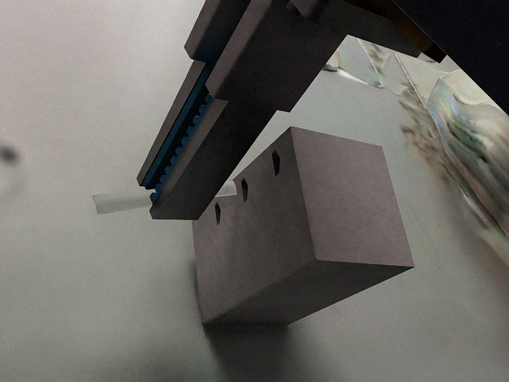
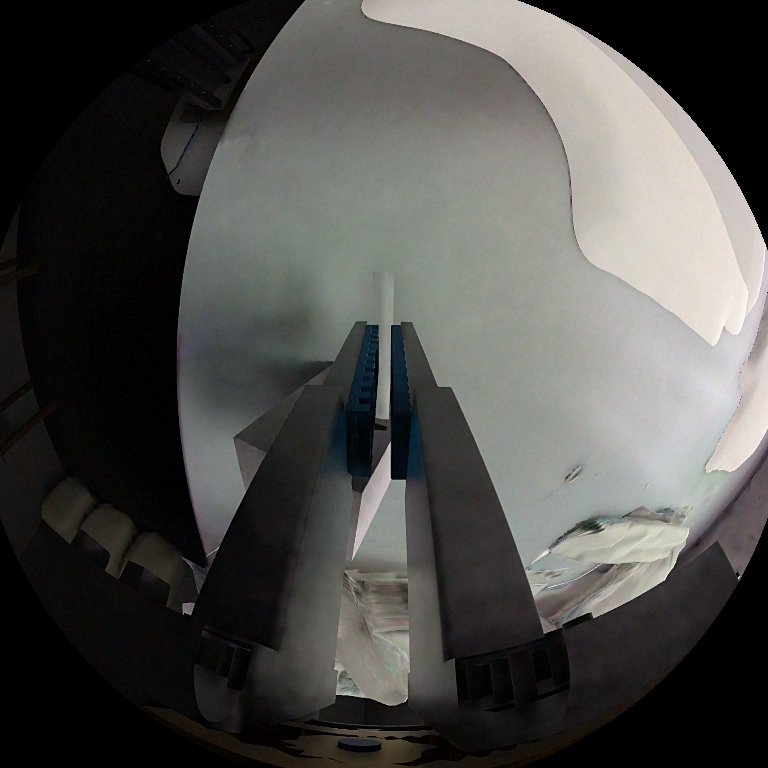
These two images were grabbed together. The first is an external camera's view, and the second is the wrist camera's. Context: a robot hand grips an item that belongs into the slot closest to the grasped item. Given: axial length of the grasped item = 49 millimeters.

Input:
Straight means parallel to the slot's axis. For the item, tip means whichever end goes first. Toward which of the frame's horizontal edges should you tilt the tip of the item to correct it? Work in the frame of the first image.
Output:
Toward the bottom edge
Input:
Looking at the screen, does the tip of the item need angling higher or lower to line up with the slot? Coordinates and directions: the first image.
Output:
Lower
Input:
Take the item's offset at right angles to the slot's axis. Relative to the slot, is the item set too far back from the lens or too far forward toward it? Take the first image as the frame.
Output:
Too far back from the lens, 2.6 mm.
